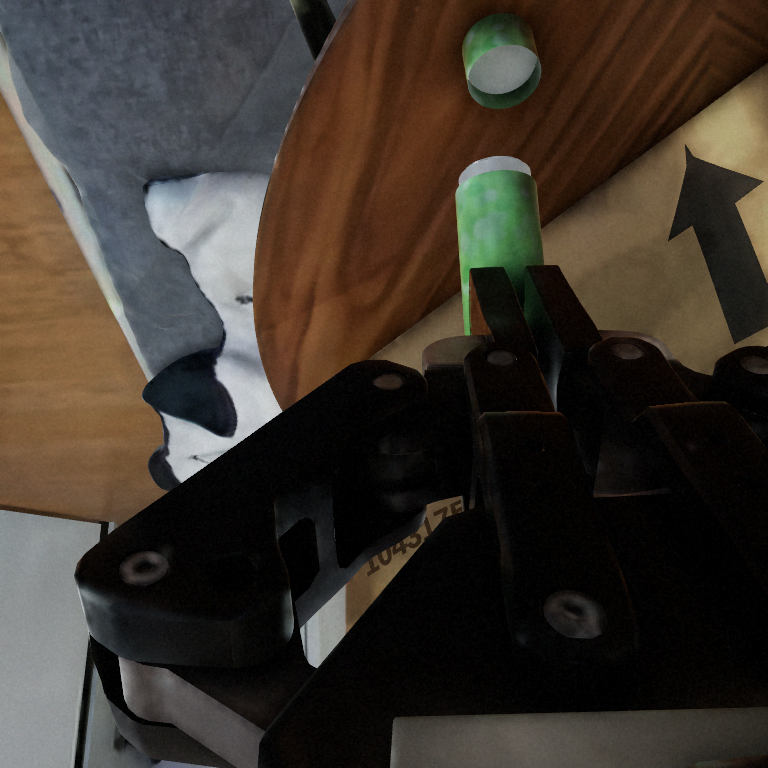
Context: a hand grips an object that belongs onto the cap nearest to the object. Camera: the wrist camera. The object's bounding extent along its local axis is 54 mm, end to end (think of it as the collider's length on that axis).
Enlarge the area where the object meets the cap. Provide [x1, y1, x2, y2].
[240, 0, 650, 410]
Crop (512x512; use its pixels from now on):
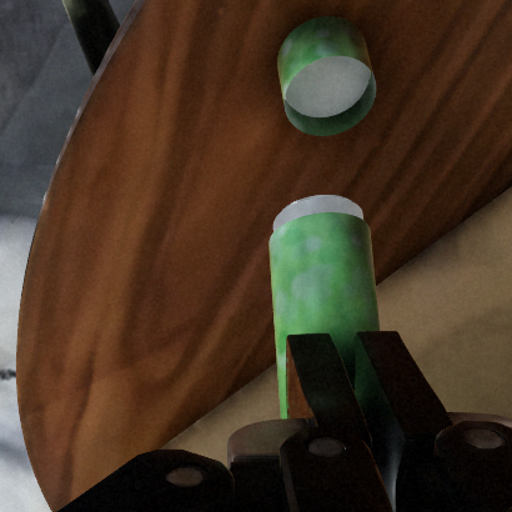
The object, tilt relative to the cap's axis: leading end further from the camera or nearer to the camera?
Nearer
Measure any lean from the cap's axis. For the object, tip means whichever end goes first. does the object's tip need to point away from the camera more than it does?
yes
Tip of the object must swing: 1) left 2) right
1
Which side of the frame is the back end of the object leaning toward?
Left
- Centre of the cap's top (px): (327, 82)
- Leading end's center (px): (317, 215)
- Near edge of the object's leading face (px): (310, 192)
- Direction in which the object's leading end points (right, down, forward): [-0.05, -0.96, 0.27]
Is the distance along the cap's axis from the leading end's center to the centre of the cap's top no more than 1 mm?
No
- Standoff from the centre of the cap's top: 36.1 mm
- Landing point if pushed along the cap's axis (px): (293, 89)
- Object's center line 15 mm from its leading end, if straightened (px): (328, 276)
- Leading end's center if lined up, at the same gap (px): (354, 208)
